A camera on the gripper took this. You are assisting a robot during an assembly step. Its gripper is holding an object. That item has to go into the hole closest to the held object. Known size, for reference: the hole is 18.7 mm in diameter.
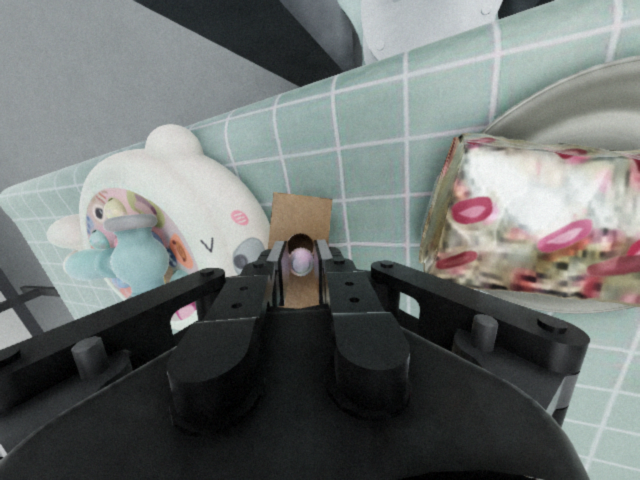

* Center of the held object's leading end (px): x=301, y=259
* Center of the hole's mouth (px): x=300, y=247
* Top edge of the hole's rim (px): x=300, y=233
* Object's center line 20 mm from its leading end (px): x=301, y=263
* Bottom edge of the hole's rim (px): x=300, y=262
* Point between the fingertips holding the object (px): x=301, y=260
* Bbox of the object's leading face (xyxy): [288, 247, 313, 272]
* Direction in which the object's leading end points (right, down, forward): [-0.08, -0.01, 1.00]
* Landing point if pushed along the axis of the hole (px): x=301, y=259
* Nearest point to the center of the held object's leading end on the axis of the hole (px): x=300, y=247
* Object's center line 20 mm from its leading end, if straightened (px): x=301, y=263
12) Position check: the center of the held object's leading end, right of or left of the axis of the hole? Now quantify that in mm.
Right, 0.5 mm
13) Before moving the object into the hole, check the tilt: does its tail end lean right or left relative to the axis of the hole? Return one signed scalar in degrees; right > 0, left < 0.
0
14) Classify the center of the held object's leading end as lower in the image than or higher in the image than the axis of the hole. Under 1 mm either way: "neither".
Lower
